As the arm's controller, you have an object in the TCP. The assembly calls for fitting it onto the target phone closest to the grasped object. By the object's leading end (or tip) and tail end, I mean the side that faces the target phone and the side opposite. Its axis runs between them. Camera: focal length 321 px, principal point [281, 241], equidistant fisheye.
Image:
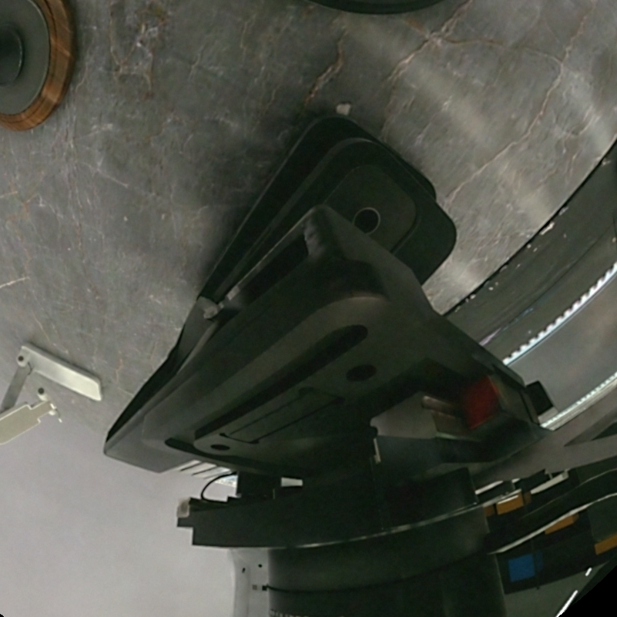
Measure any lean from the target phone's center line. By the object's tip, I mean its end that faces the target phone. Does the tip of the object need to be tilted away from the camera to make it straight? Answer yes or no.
no

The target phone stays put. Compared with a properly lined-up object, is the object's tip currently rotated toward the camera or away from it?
The tip is rotated 7.9° away from the camera.

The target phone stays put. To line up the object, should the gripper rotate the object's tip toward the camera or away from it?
Rotate the tip 7.9° toward the camera.

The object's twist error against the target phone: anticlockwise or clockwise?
The twist error is clockwise.

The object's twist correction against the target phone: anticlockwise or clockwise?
The twist correction is anticlockwise.

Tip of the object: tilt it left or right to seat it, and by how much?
Right by 10.9°

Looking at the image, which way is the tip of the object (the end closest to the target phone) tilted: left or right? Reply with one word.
left

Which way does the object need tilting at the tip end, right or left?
Right
